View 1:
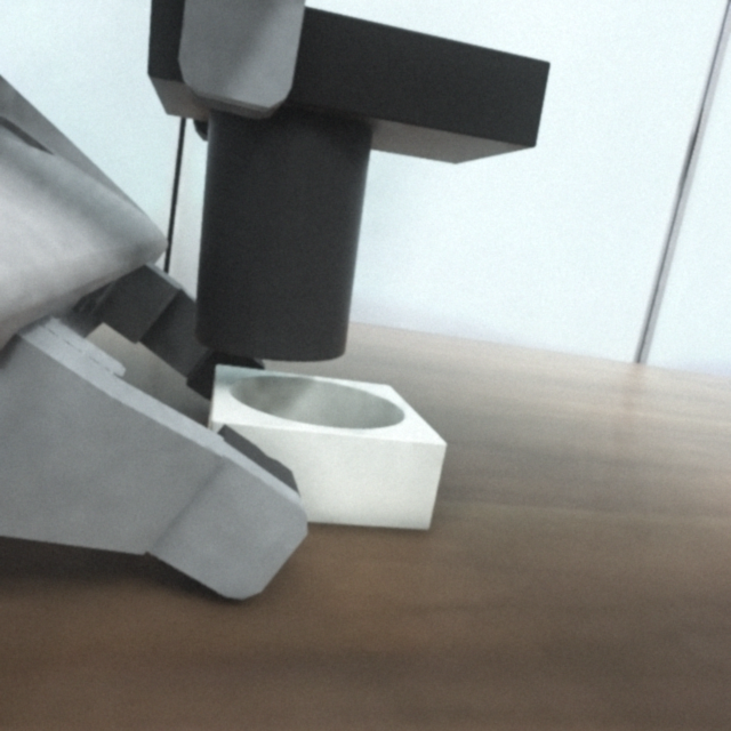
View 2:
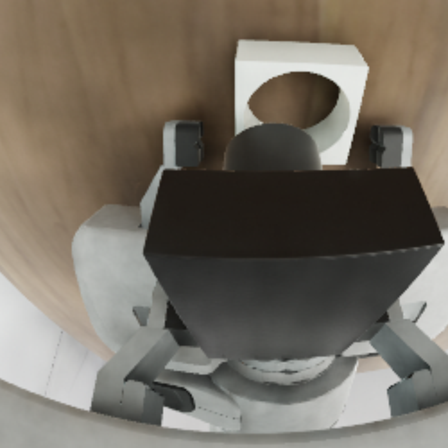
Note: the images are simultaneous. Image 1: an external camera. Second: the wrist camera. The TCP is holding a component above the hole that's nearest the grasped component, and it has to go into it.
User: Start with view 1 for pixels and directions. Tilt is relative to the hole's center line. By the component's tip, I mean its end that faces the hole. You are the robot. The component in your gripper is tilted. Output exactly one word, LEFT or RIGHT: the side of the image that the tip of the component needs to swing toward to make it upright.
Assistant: LEFT
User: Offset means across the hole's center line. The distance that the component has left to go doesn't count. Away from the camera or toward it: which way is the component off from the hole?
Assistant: away
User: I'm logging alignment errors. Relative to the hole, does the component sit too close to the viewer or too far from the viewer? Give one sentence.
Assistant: It sits too far from the viewer.
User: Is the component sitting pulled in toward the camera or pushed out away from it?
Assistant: Pushed out away from the camera, 8 mm.
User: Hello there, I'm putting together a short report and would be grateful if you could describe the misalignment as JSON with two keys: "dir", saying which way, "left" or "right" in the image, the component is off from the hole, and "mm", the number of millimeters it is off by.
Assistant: {"dir": "left", "mm": 13}
